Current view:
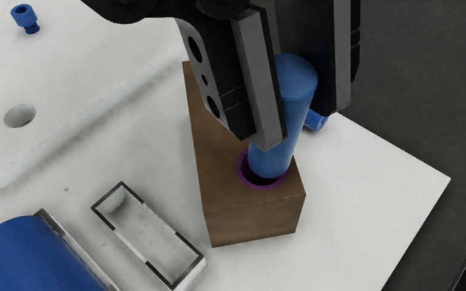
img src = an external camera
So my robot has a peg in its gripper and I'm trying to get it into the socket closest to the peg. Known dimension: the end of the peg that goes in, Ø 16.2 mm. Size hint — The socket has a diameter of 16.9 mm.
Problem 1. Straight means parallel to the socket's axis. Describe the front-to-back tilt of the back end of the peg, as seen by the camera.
Leaning toward the camera
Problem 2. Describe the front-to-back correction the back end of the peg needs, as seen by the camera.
Leaning away from the camera
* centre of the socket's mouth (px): (261, 166)
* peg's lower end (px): (268, 159)
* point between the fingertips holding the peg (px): (284, 96)
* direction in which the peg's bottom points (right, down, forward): [-0.01, 0.49, 0.87]
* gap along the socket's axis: 4.2 mm
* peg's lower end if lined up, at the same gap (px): (262, 160)
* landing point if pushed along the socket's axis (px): (268, 165)
